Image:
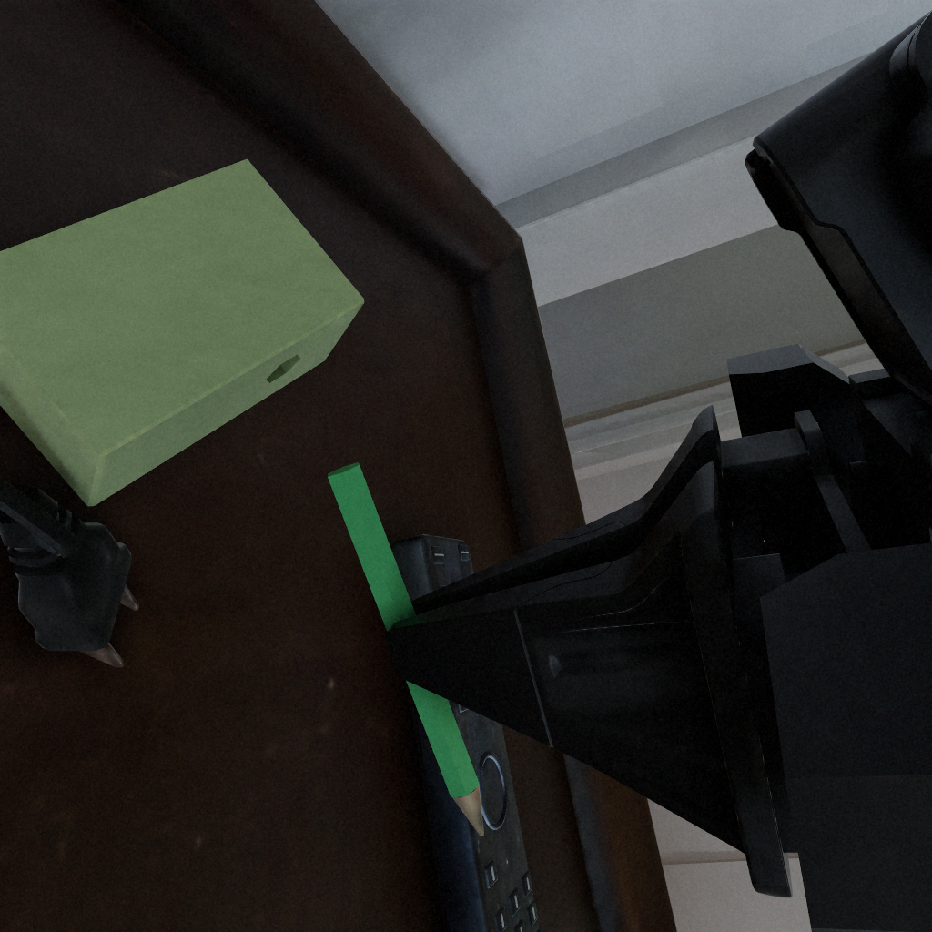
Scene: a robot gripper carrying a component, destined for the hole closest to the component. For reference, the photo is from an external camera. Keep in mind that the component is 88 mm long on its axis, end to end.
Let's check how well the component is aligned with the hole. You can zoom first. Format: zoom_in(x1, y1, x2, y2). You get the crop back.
zoom_in(180, 280, 520, 620)
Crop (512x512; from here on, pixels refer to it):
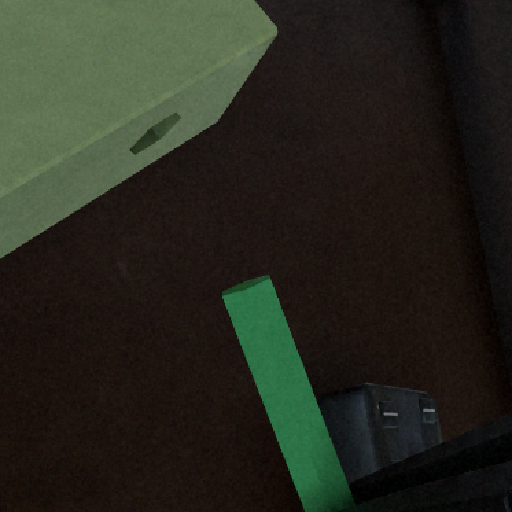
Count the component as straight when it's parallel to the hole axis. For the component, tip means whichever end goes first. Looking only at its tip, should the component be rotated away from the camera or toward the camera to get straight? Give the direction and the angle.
Away from the camera, 11°
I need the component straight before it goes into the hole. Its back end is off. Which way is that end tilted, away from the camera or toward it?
Away from the camera.
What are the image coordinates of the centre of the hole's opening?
[155, 133]
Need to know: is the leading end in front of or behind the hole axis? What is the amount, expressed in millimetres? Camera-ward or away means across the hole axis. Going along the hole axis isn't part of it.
behind, 11.5 mm
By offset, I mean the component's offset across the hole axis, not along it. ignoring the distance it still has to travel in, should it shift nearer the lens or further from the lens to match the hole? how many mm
nearer the lens, 11.5 mm
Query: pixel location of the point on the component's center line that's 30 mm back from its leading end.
[321, 484]
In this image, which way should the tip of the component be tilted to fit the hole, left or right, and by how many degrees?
Left, 19 degrees
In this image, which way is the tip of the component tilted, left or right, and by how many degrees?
Right, 19 degrees
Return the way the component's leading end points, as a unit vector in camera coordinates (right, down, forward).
[-0.32, -0.93, -0.18]
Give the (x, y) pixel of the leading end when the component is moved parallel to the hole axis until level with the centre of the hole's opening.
[145, 165]
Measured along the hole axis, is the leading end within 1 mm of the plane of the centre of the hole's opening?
no
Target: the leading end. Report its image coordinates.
[245, 284]
